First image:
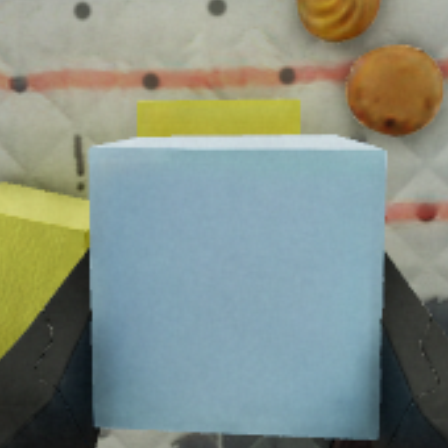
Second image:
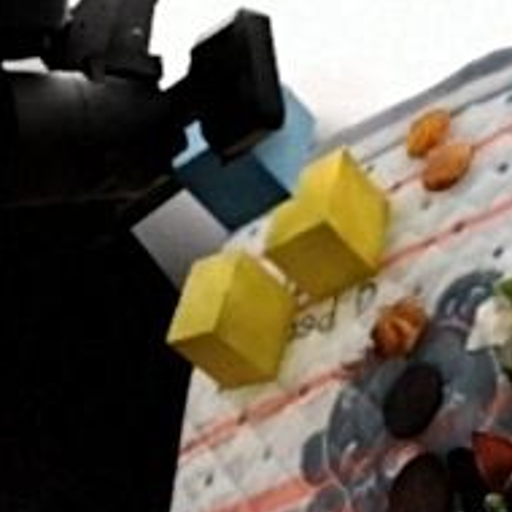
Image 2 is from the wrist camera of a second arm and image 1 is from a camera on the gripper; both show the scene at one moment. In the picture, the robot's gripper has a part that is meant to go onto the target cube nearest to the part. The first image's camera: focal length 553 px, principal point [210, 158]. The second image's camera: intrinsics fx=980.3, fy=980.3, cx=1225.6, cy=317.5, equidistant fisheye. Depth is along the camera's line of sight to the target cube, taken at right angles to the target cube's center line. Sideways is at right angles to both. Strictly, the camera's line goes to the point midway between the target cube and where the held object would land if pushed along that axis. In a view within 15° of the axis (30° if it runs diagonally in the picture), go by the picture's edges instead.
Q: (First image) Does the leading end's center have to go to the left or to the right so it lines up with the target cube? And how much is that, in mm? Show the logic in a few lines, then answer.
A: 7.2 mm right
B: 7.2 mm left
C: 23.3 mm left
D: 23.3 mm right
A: Leading end at [236, 232], target cube at [217, 180]
Gap along the axis ≈ 34.0 mm
Pushed straight on, it lands at [237, 215]
Its miss has a component of 19.4 px to the right
Scale that way ≈ 2.68 px/mm
Offset = 19.4 / 2.68 = 7.2 mm
So: B
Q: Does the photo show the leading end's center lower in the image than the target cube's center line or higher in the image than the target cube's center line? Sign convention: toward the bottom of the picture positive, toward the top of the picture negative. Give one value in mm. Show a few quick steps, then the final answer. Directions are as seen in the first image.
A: Leading end at [236, 232], target cube at [217, 180]
Gap along the axis ≈ 34.0 mm
Pushed straight on, it lands at [237, 215]
Its miss has a component of 34.8 px toward the bottom of the picture
Scale that way ≈ 2.66 px/mm
Offset = 34.8 / 2.66 = 13.1 mm
So: +13.1
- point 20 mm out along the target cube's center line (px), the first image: [215, 186]
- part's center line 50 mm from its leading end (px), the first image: [235, 281]
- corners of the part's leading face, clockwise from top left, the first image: [138, 135], [336, 135], [334, 329], [141, 326]
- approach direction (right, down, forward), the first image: [0.05, -0.06, 1.00]
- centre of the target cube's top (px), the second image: [301, 199]
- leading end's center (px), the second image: [273, 176]
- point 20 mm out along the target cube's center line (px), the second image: [283, 179]
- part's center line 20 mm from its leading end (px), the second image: [253, 155]
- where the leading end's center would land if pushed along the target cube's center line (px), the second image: [305, 211]
